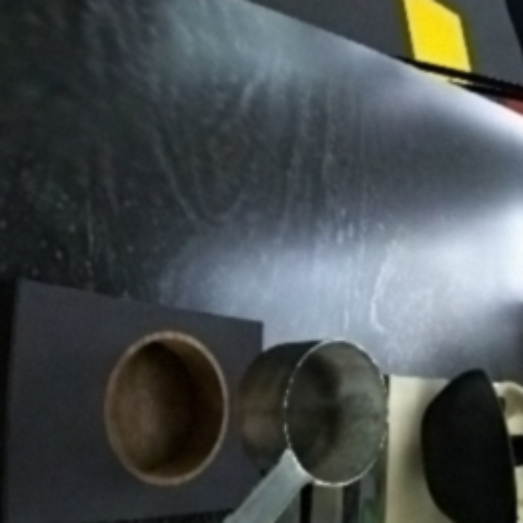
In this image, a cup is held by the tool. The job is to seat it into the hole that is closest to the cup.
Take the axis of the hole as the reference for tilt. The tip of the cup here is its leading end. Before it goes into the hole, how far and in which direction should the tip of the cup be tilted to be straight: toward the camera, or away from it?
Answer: 7° toward the camera
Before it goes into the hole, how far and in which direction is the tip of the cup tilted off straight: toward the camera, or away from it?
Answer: 7° away from the camera
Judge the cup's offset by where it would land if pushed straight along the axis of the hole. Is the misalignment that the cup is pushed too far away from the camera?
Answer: Yes
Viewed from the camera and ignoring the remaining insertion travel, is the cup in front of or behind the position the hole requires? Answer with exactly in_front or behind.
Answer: behind
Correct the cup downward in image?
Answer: Yes
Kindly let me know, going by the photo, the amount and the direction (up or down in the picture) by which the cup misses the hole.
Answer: Up, 2.1 mm
